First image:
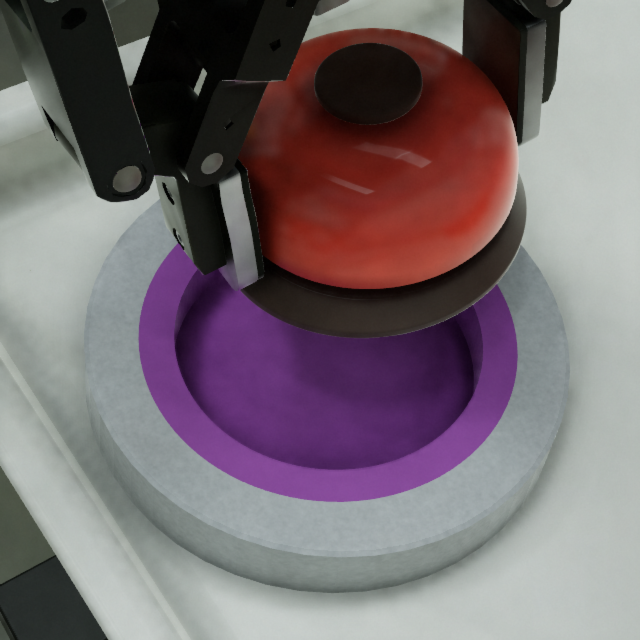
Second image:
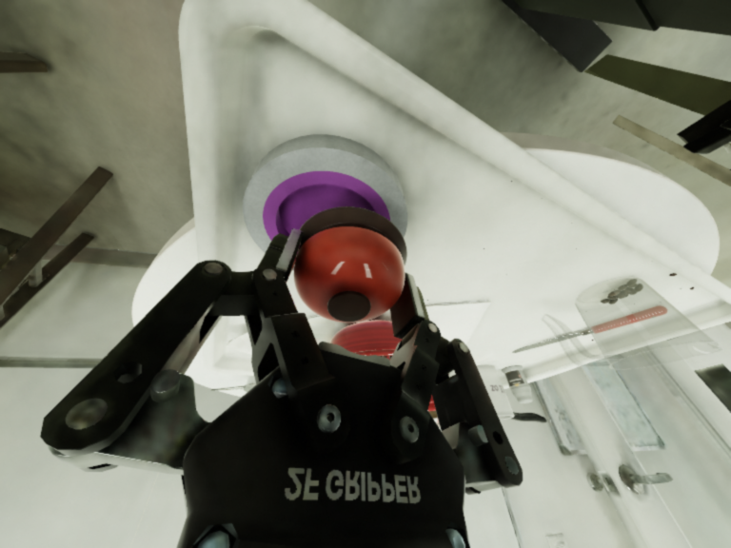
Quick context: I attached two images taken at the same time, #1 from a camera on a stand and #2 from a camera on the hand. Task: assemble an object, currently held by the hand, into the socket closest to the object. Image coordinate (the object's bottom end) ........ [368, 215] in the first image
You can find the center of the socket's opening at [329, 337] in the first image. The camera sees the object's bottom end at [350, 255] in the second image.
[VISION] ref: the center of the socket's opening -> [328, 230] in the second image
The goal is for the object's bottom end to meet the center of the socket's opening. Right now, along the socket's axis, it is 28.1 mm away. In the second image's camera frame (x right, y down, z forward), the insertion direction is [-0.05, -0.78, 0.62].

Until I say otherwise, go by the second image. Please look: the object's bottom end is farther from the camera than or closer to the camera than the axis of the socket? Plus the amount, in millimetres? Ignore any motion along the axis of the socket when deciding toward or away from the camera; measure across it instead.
Closer, 3.9 mm
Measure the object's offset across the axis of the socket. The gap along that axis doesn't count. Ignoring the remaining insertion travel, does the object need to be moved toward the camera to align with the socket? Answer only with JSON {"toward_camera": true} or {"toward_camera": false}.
{"toward_camera": false}
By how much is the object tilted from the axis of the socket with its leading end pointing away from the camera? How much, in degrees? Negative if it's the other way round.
7
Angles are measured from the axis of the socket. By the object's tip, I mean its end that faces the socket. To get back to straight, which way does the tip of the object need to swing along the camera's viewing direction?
Toward the camera
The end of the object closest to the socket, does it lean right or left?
It leans right.
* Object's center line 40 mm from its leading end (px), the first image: [365, 93]
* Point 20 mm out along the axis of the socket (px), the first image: [338, 287]
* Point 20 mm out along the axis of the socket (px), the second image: [327, 249]
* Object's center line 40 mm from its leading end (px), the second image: [347, 303]
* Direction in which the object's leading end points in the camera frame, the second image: [0.00, -0.70, 0.72]
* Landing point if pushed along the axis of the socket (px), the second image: [350, 226]
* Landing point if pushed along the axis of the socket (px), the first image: [354, 288]
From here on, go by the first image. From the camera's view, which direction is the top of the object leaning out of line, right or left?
Left
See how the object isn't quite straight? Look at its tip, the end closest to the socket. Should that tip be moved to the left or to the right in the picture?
Left
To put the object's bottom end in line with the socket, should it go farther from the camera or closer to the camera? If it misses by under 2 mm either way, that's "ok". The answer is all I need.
Closer
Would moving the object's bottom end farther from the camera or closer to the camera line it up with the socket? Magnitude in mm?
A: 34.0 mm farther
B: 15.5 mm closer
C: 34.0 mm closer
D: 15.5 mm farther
B
